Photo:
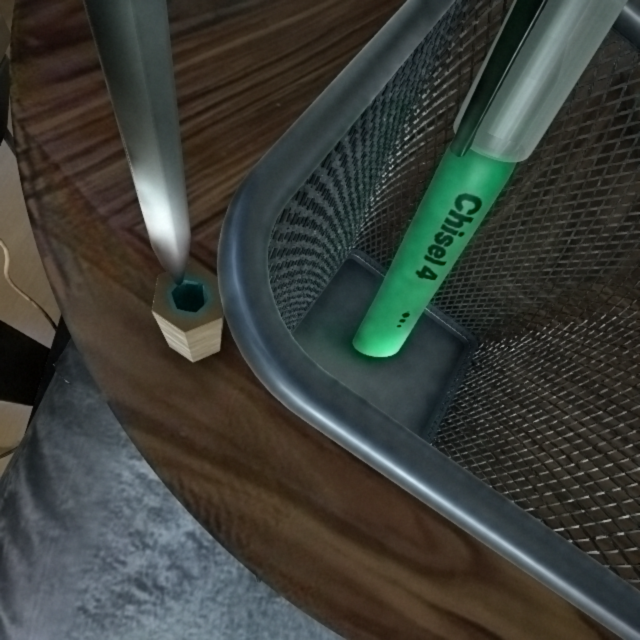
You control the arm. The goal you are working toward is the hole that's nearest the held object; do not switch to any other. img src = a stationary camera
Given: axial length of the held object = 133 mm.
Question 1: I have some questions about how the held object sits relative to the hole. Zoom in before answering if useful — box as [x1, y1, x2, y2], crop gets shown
[130, 210, 250, 330]
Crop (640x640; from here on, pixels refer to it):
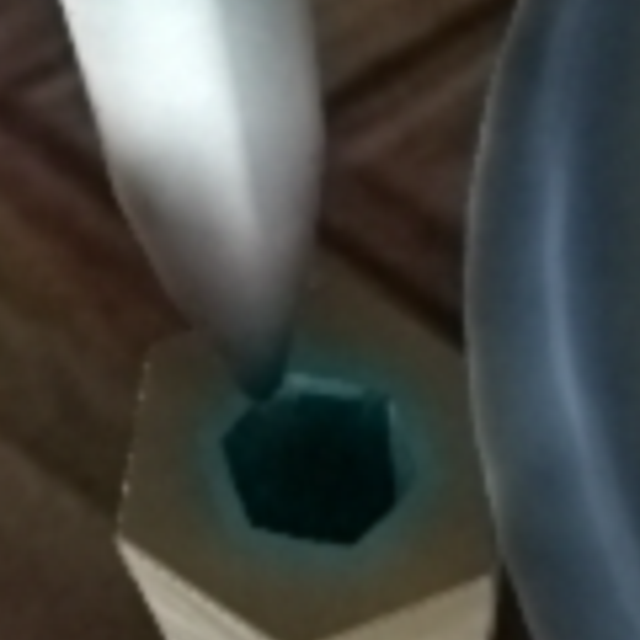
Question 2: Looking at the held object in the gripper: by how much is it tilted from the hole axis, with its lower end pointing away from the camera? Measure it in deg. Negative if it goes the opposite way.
-5
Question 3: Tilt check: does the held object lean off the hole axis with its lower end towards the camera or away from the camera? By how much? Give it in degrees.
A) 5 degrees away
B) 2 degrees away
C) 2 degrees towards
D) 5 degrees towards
D
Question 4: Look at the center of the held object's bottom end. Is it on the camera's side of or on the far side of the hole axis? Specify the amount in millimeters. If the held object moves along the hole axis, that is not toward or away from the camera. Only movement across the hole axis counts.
3.1 mm to the far side
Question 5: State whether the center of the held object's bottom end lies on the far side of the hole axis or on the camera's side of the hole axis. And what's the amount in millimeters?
3.1 mm to the far side
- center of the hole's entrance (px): [320, 459]
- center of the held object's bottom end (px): [261, 392]
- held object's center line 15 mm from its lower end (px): [229, 232]
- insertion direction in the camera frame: [-0.25, 0.28, 0.93]
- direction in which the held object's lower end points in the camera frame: [-0.24, 0.37, 0.90]
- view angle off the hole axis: 20 degrees
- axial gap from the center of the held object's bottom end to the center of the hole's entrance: 2.2 mm
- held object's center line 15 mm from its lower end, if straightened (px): [230, 262]
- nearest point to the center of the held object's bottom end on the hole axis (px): [317, 443]
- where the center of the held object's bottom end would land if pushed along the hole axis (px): [264, 409]
